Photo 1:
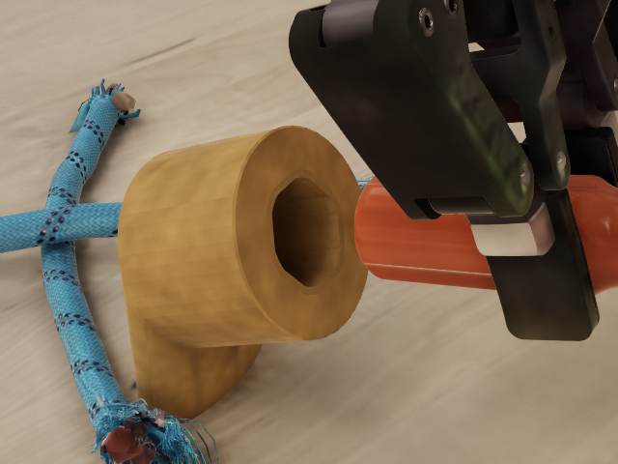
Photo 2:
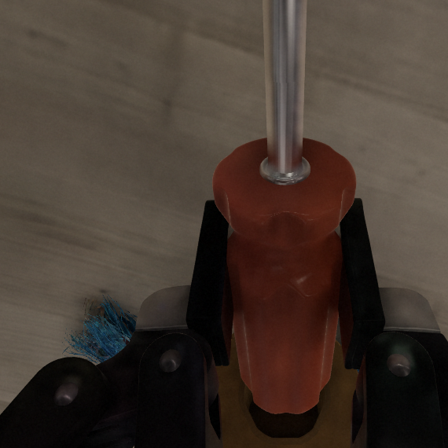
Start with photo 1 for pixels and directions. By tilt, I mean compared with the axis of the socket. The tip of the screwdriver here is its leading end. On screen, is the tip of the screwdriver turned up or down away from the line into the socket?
up
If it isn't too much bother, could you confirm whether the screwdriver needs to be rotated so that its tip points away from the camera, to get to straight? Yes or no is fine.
Yes
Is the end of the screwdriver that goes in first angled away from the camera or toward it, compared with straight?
toward
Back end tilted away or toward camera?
away
